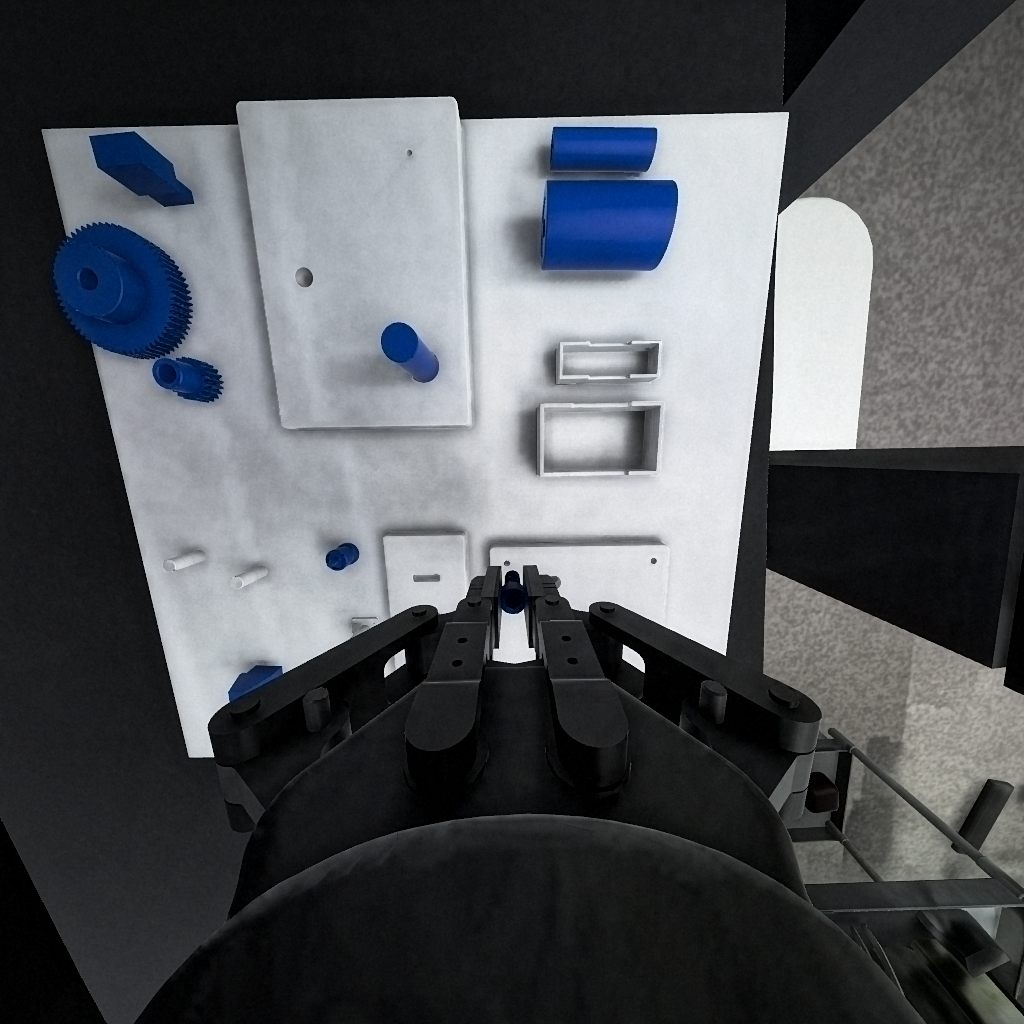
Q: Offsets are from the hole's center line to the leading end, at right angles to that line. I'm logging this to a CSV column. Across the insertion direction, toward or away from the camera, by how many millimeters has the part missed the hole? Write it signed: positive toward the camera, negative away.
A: 18

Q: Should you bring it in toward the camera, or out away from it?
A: Out away from it

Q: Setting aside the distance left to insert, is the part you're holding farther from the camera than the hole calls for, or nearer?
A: Nearer

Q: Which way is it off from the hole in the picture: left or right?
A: Left

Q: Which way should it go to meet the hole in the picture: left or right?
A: Right
